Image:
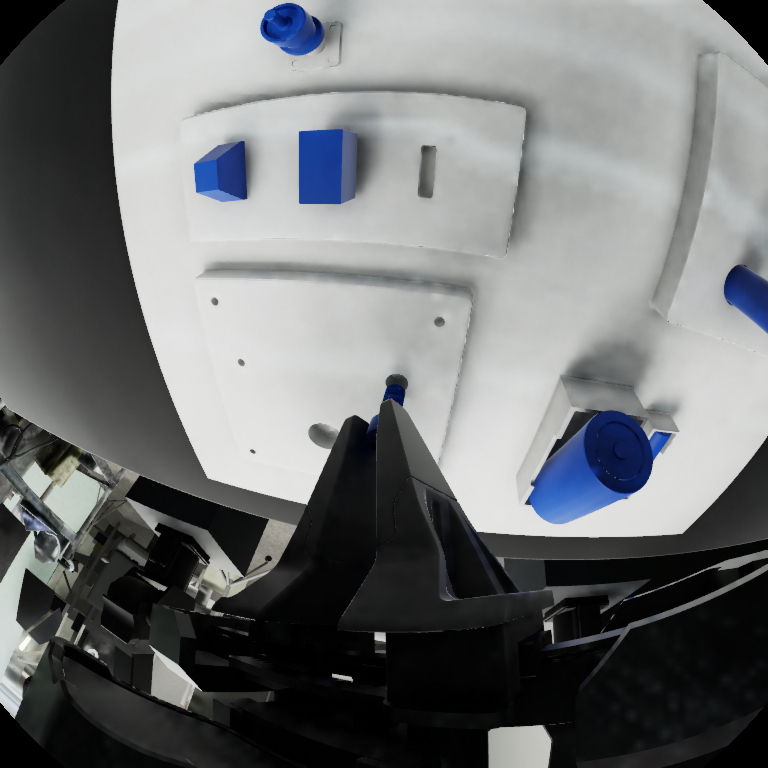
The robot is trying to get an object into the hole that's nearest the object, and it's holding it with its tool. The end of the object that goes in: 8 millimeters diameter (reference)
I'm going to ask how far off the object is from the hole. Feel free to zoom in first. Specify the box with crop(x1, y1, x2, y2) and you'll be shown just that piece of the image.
crop(340, 350, 440, 450)
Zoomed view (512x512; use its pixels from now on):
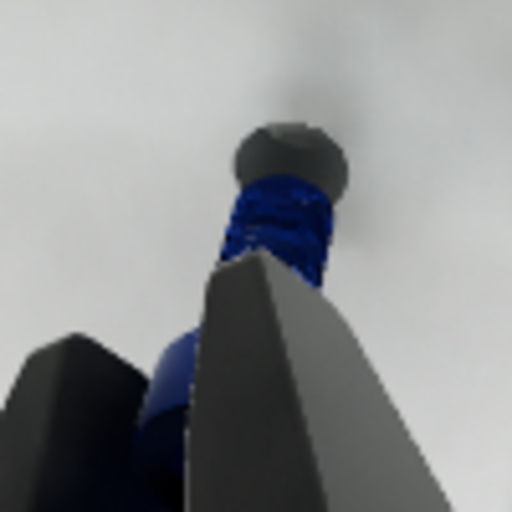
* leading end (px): (284, 212)
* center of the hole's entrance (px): (290, 170)
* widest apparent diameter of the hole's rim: 114 px
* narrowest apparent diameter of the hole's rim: 91 px
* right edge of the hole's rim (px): (347, 184)
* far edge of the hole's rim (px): (280, 214)
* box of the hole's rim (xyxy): [234, 123, 347, 216]
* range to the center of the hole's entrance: 13.6 cm
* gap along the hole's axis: 0.5 mm
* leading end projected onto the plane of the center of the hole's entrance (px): (285, 208)
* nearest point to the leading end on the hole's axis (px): (289, 174)
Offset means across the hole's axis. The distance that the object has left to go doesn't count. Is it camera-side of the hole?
No.
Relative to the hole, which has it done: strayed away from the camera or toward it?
away
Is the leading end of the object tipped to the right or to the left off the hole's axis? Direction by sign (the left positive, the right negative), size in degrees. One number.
-0.3
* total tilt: 0.3 degrees
